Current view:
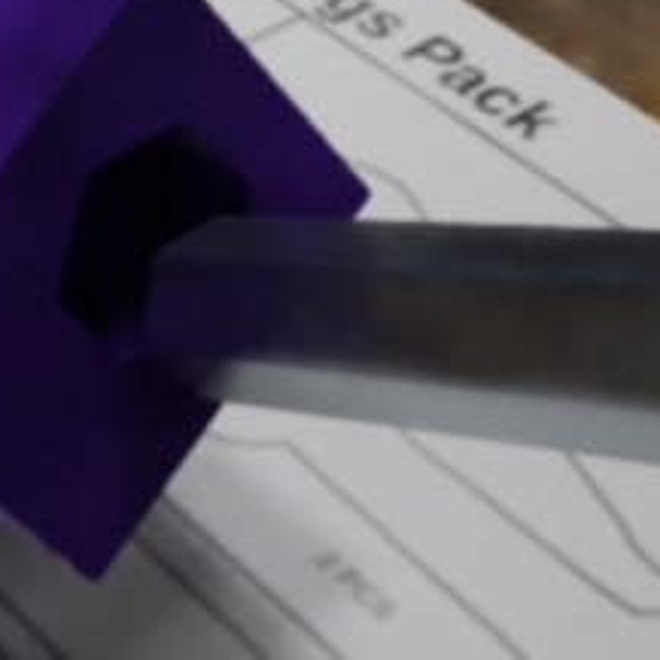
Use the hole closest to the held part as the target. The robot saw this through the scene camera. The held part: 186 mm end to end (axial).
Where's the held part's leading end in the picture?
(213, 307)
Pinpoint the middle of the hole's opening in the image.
(157, 242)
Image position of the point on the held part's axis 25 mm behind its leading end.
(377, 321)
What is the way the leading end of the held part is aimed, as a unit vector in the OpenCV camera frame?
[-0.57, -0.02, 0.82]
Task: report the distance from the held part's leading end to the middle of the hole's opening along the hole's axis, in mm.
5 mm
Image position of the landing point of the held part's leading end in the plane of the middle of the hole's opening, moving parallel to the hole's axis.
(183, 293)
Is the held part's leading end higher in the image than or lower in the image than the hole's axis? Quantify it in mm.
lower, 3 mm
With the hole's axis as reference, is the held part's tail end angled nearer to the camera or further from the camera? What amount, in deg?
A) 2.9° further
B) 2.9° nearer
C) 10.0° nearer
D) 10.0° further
C
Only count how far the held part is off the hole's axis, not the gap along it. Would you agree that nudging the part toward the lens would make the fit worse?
No
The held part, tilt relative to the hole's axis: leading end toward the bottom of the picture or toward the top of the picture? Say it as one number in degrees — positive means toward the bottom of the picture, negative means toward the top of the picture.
+11.9
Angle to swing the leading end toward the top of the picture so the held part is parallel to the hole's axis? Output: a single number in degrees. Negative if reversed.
+11.9
